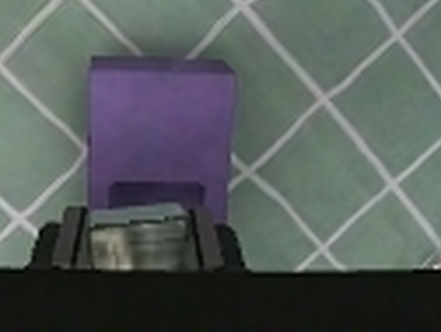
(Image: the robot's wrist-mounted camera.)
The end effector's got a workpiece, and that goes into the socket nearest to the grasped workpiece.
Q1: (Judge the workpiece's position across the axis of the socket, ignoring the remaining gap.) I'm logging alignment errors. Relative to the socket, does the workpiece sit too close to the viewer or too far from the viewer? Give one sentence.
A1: It sits too far from the viewer.
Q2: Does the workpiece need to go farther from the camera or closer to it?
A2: Closer to the camera, by 3 mm.
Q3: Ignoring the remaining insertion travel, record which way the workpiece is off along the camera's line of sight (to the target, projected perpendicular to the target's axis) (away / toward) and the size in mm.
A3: Away, 3 mm
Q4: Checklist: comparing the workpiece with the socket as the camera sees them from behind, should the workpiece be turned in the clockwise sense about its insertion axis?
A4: Yes
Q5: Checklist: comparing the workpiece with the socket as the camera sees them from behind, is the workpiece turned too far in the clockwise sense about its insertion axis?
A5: No
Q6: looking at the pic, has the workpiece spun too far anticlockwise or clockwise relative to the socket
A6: anticlockwise
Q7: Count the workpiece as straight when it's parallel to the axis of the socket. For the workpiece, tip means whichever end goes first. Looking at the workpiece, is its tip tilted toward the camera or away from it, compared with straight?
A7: away
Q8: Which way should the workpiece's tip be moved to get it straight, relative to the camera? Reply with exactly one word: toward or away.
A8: toward
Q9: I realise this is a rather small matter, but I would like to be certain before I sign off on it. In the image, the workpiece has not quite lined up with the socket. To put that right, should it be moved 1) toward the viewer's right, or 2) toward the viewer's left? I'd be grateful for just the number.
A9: 1
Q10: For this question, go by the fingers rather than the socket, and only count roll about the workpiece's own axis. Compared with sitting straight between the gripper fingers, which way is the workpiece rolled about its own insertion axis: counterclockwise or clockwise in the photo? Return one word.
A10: counterclockwise
